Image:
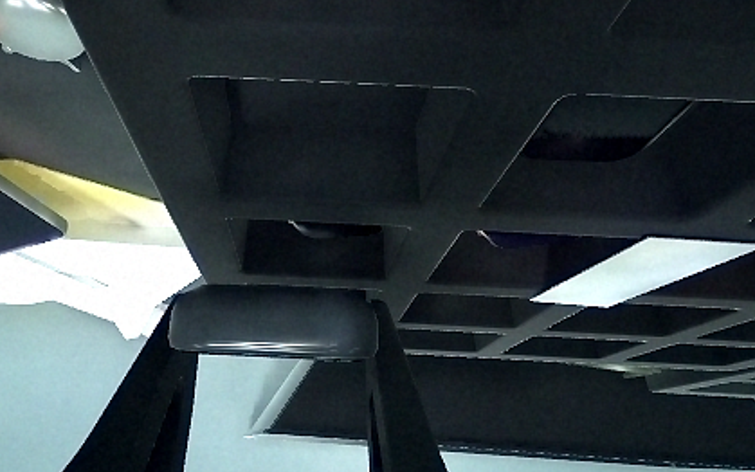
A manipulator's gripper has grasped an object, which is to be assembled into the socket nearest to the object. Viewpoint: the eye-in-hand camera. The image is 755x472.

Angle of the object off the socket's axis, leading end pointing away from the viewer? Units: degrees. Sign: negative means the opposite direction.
-10.3
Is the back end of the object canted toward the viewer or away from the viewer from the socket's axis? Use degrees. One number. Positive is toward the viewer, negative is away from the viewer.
-10.3
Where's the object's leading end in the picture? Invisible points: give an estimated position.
(281, 294)
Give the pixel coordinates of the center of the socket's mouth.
(323, 155)
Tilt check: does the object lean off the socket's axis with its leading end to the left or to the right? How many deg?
left, 0.7°
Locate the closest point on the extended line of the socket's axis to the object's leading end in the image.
(318, 301)
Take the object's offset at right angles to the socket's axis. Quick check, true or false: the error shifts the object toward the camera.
True
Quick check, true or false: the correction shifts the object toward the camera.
False
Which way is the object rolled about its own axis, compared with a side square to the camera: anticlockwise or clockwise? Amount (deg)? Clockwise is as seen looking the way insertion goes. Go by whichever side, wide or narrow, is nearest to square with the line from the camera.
anticlockwise, 4.6°
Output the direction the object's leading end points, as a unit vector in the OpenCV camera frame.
[0.04, -0.92, 0.39]
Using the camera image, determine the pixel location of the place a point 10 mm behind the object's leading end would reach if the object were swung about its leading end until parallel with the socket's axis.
(277, 346)
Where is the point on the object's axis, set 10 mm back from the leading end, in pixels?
(278, 346)
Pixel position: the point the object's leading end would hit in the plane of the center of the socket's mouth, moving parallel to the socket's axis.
(292, 144)
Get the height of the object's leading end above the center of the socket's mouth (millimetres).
36.0 mm
